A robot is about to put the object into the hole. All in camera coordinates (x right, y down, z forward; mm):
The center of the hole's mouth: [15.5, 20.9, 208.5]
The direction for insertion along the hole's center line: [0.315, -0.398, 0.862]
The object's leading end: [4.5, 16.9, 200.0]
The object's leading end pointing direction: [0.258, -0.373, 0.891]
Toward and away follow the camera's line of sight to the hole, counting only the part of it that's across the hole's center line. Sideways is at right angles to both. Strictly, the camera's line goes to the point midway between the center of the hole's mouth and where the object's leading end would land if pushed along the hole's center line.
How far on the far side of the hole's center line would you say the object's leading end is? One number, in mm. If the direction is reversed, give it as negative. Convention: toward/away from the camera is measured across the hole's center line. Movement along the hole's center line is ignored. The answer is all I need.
-3.0
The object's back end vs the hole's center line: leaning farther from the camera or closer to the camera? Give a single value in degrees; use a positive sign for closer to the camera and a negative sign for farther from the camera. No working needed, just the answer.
3
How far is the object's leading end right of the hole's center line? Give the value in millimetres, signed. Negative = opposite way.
-10.7
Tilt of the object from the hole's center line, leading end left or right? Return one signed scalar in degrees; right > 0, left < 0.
-2
